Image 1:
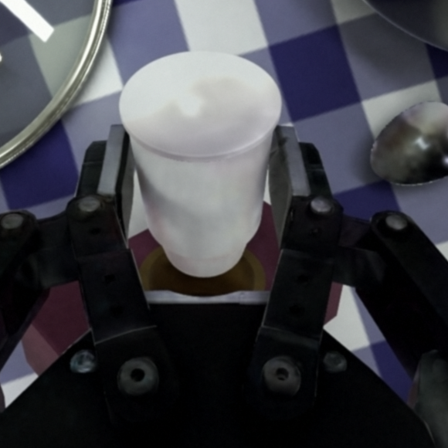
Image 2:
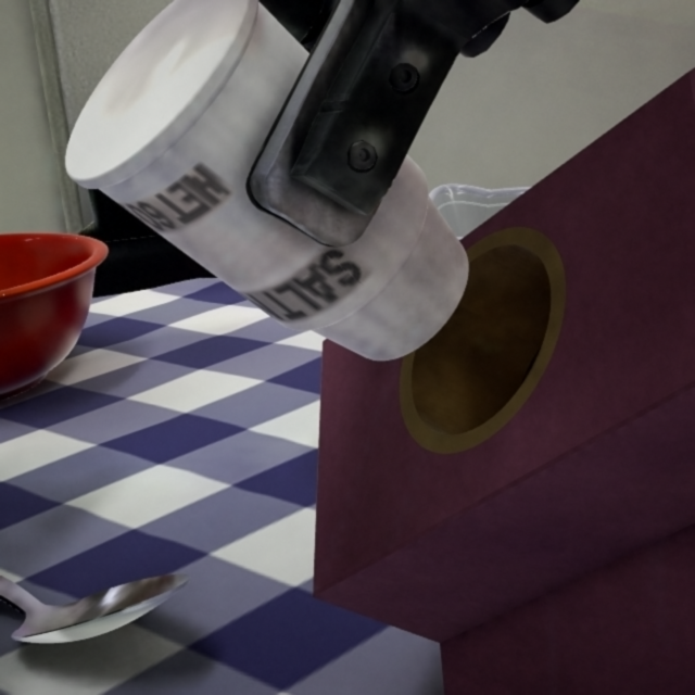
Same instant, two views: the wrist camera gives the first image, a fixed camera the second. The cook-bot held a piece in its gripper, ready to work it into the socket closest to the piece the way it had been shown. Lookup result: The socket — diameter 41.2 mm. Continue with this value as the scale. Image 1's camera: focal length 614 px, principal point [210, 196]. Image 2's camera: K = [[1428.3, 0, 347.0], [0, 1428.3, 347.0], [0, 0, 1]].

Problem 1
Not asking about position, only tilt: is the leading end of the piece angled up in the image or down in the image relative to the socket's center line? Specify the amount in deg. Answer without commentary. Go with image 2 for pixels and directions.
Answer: down, 12°

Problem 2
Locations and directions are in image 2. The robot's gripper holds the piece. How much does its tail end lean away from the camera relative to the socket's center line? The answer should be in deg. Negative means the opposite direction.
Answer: -1

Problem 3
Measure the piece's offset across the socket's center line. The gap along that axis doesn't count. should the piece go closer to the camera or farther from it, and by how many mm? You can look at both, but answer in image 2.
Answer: closer to the camera, 1.0 mm

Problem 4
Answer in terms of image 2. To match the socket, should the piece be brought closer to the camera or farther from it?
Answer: Closer
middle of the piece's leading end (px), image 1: [204, 247]
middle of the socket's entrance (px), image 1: [201, 277]
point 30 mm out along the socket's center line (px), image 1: [202, 216]
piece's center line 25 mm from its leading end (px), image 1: [203, 203]
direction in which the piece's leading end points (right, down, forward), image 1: [0.01, 0.66, 0.75]
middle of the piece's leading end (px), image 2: [417, 304]
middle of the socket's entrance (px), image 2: [477, 338]
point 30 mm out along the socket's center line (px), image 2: [361, 279]
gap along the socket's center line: 15.7 mm
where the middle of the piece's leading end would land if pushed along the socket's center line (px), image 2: [476, 335]
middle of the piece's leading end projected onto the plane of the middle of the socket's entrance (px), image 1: [204, 278]
